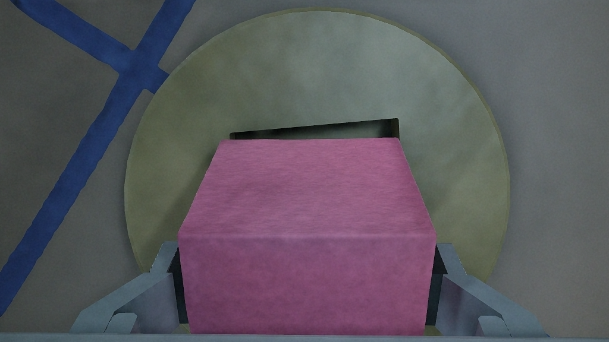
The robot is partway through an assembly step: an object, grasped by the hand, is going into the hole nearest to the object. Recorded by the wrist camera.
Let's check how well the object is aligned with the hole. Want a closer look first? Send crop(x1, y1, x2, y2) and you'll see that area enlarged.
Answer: crop(120, 0, 460, 340)
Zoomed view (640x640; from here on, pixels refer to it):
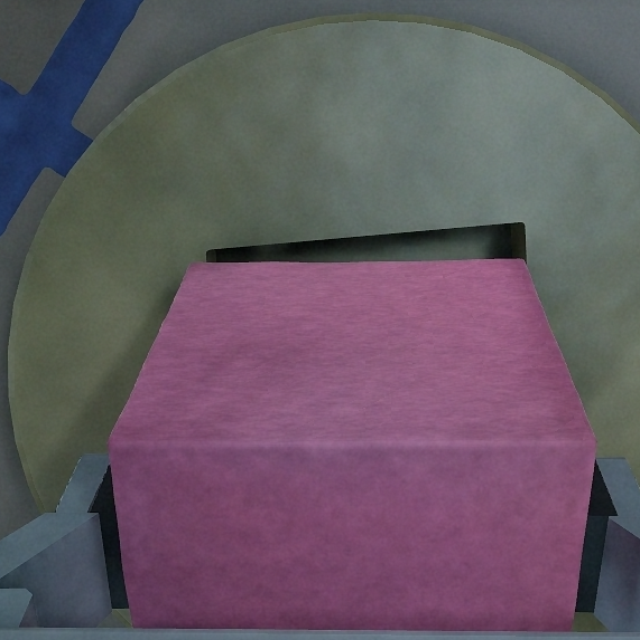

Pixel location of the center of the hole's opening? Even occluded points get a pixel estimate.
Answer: (374, 391)

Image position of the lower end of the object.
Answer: (354, 404)

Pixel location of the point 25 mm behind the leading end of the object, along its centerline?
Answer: (354, 483)

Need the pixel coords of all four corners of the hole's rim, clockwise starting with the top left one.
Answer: (200, 247), (524, 222), (537, 526), (233, 550)

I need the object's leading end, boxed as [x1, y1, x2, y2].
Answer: [183, 257, 524, 531]

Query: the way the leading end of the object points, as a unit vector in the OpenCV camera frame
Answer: [0.01, -0.44, 0.90]

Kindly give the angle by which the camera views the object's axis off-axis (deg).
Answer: 30.8

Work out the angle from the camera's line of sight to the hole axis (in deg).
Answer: 15.6

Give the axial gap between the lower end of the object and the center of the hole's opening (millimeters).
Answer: 10

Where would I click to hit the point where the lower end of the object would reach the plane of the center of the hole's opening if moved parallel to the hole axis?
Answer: (352, 390)

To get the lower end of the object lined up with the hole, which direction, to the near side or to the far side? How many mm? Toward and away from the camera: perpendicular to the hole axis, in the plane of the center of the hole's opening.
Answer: 1 mm to the far side

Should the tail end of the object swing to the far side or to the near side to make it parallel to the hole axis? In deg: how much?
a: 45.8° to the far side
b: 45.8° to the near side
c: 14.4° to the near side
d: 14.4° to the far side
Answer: c

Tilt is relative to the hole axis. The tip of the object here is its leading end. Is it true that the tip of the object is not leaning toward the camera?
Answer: No

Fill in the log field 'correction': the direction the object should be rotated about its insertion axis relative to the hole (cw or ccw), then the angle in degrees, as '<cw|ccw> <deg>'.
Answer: ccw 4.0

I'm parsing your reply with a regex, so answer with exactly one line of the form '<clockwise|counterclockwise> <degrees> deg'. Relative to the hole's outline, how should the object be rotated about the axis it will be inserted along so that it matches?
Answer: counterclockwise 4.0 deg

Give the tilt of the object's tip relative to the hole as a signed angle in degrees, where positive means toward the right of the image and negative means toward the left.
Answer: +3.3°

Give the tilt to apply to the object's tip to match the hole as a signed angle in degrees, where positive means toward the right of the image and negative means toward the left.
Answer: -3.3°

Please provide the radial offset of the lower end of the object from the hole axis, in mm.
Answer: 4

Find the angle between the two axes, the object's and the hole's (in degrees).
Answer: 14.8
